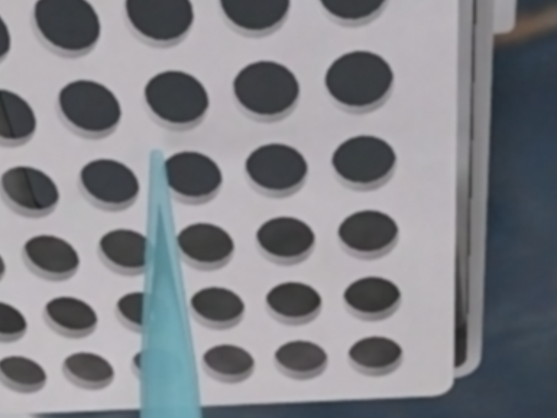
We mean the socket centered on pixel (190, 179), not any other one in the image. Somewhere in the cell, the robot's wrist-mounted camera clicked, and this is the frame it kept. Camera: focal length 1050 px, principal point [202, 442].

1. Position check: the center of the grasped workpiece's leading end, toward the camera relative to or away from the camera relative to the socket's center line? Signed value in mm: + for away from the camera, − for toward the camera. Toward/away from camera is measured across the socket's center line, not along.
-3.8
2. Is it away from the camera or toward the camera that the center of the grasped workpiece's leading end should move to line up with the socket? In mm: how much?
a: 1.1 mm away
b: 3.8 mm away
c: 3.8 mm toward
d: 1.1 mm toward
b
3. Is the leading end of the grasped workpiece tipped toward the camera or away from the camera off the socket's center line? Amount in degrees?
13° toward
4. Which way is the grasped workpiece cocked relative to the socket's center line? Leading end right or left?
left
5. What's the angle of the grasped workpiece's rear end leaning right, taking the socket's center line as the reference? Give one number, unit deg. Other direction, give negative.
12
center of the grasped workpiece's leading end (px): [156, 153]
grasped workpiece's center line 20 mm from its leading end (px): [164, 291]
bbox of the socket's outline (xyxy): [159, 152, 221, 205]
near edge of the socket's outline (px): [196, 152]
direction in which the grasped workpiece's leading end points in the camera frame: [-0.06, -0.89, 0.45]
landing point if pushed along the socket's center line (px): [158, 144]
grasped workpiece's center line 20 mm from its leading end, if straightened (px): [132, 257]
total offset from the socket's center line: 6.0 mm
